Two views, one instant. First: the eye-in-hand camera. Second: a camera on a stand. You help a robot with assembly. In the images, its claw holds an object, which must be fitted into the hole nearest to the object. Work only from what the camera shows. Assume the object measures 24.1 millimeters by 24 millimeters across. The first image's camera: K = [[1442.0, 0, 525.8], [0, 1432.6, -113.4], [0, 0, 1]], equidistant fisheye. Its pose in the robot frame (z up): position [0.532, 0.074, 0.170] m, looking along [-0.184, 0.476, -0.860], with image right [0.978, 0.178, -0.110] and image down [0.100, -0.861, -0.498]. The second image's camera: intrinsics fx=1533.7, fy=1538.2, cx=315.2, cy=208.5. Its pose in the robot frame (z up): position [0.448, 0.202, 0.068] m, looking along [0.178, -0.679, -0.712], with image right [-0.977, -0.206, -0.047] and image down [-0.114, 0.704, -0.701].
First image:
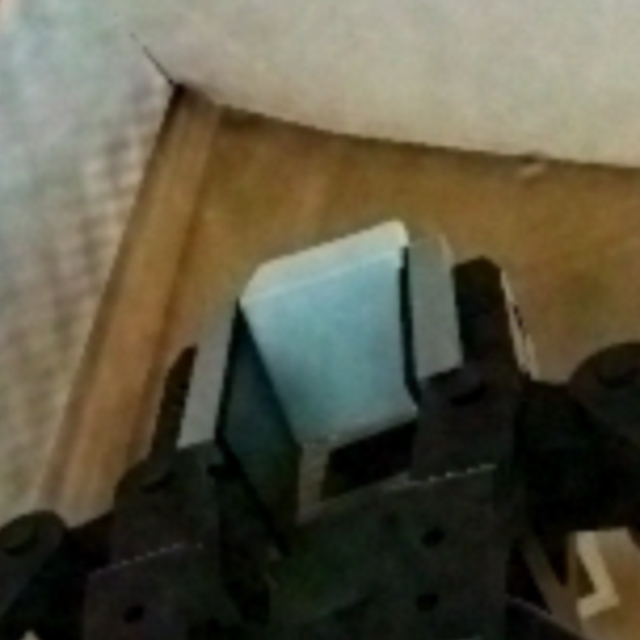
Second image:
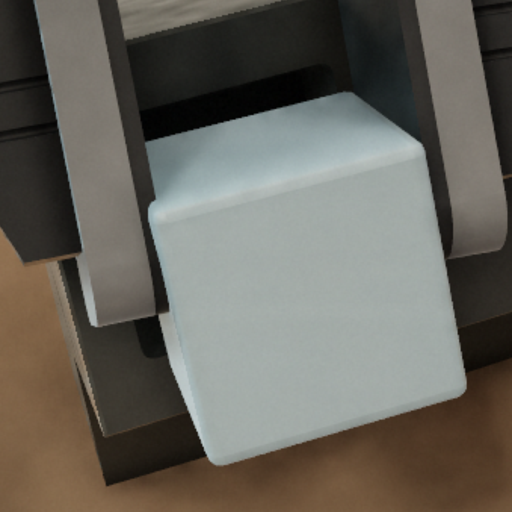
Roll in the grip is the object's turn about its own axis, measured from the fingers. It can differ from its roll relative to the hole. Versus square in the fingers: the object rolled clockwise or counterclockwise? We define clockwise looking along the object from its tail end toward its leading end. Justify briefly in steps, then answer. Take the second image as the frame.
Across its leading end, its midline runs from [144, 262] to [375, 200]
Square in the fingers, that would run from [142, 252] to [376, 210]
So it's rolled about 5° counterclockwise
So: Counterclockwise

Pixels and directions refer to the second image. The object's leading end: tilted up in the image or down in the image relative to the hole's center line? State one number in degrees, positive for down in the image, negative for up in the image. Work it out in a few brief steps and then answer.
Leading end at [261, 231]
20 mm back along its center line: [306, 293]
If it were straight, that would be at [318, 296]
The difference has a component of 3.3 px up in the image
At about 10.8 px/mm, that's 3.3 / 10.8 = 0.3 mm
Its tail end leans asin(0.3 / 20) = 1° that way, so its leading end points down in the image
So: 1

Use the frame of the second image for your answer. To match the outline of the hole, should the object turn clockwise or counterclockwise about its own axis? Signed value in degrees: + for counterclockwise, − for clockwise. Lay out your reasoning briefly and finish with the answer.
Across its leading end, its midline runs from [144, 262] to [375, 200]
Matched to the hole, that would run from [144, 262] to [375, 200]
So it's rolled about 0°
So: 0

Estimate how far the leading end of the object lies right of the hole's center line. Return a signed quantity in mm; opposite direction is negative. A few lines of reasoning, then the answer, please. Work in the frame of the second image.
Leading end at [261, 231], hole at [236, 212]
Gap along the axis ≈ 8.0 mm
Pushed straight in, it lands at [242, 209]
Its miss has a component of 5.8 px right
Scale that way ≈ 9.35 px/mm
Offset = 5.8 / 9.35 = 0.6 mm
So: 0.6

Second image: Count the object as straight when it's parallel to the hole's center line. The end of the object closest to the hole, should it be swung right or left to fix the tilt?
It should be swung left.
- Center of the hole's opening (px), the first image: [403, 446]
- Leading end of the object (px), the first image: [378, 402]
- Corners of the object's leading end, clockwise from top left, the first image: [310, 403], [452, 357], [455, 400], [296, 451]
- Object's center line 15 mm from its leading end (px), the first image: [343, 312]
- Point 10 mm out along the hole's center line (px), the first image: [377, 388]
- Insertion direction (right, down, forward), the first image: [0.37, 0.93, -0.06]
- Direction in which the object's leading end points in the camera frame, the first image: [0.33, 0.94, -0.04]
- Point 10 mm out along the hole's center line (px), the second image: [260, 240]
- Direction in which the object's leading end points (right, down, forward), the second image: [-0.23, -0.26, 0.94]
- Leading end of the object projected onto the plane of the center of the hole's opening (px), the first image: [399, 448]
